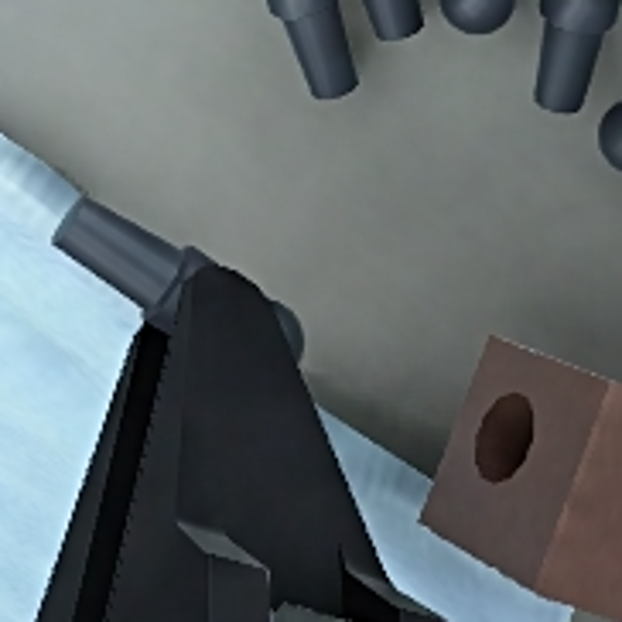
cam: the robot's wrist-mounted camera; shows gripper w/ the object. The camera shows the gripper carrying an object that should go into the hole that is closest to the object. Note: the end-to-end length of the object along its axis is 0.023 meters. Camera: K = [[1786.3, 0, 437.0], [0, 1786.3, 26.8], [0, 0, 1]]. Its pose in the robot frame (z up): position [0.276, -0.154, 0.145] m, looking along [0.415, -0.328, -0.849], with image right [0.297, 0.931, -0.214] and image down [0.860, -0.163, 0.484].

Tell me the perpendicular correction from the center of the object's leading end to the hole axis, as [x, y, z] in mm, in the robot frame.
[-0.6, 1.9, 1.3]

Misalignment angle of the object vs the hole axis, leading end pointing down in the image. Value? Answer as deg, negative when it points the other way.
11

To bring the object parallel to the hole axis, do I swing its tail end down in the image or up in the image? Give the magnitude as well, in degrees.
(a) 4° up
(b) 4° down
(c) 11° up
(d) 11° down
d

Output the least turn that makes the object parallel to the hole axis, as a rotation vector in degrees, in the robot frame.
[-8, 12, 0]

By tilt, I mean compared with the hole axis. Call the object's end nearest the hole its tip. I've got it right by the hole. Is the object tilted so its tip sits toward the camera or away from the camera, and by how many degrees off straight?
Tip toward the camera, 10°

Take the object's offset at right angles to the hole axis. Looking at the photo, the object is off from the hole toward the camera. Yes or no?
No

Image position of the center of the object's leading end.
(296, 364)

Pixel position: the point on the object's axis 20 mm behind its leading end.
(99, 239)

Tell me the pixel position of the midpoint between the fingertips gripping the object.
(202, 276)

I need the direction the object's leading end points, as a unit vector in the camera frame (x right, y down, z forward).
[0.78, 0.56, 0.29]

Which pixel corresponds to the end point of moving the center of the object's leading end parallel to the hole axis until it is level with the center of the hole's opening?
(488, 434)

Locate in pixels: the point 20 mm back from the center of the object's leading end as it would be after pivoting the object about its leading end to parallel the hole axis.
(88, 287)
